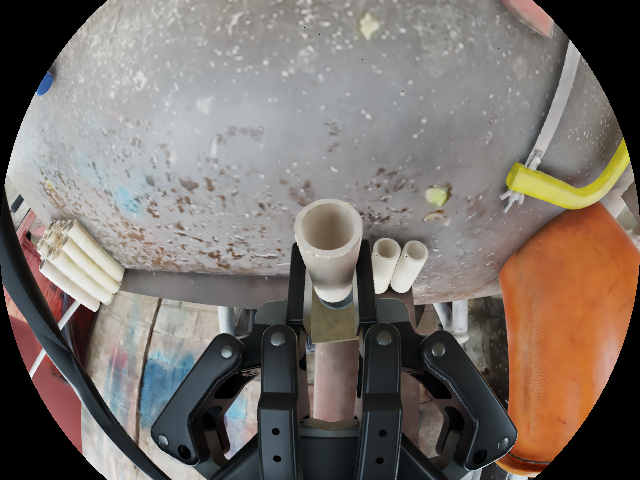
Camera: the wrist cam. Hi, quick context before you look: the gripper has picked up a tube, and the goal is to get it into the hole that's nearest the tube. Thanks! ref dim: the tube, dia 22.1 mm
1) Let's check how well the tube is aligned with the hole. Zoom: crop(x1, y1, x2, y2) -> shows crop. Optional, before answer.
crop(250, 190, 390, 330)
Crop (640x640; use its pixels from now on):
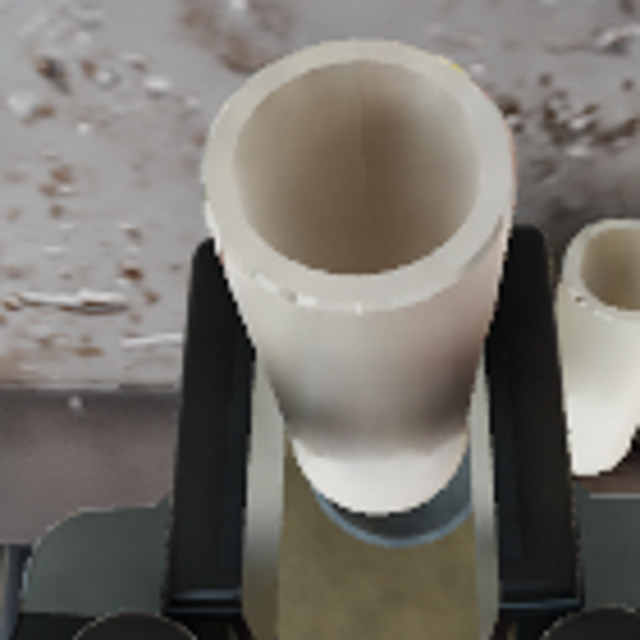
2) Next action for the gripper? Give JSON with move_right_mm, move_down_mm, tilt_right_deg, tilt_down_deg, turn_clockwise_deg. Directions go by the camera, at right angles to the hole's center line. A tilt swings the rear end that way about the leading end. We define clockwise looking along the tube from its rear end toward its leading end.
{"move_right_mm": 2.3, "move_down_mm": -0.5, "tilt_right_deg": 0, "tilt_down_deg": 6, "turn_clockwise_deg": 0}
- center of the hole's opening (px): [399, 453]
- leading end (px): [379, 428]
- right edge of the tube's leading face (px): [467, 426]
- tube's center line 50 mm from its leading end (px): [365, 252]
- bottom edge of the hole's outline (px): [400, 538]
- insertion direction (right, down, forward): [0.08, 0.37, 0.92]
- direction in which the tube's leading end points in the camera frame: [0.08, 0.47, 0.88]
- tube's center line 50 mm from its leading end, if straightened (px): [362, 312]
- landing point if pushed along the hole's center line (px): [383, 457]
